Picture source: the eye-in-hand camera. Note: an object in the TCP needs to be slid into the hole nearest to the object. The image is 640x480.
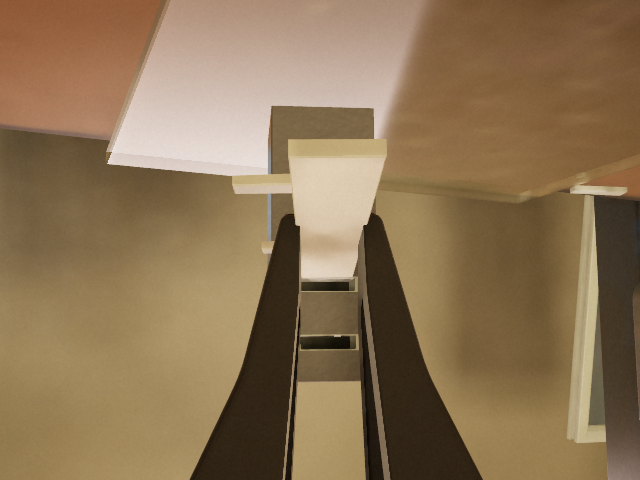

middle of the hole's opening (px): (327, 284)
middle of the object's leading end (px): (326, 272)
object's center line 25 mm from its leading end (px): (327, 250)
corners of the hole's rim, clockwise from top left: (300, 277), (354, 277), (355, 290), (300, 290)
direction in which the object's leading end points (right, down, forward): [0.00, 0.24, 0.97]
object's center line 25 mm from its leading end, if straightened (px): (339, 259)
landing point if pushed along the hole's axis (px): (326, 273)

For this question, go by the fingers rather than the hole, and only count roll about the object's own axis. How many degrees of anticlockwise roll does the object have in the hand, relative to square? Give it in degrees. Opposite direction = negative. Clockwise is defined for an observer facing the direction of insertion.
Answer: 1

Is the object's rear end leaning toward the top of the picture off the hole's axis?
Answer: yes

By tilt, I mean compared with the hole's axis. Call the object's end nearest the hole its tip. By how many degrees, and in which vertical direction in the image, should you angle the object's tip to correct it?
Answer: 5° up

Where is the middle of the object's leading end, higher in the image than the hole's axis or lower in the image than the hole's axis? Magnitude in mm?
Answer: 3 mm higher

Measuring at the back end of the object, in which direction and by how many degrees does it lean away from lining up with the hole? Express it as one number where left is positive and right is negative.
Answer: +6°

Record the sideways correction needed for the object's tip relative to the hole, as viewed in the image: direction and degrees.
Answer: Left, 6°
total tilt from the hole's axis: 8 degrees
